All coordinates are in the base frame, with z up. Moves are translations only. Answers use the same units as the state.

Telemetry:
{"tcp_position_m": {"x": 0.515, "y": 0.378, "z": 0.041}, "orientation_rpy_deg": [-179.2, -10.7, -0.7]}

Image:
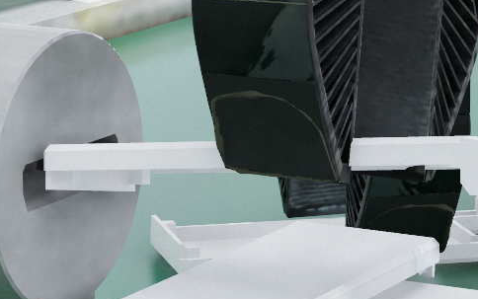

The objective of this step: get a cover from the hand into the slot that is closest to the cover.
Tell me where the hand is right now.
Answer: {"x": 0.515, "y": 0.378, "z": 0.041}
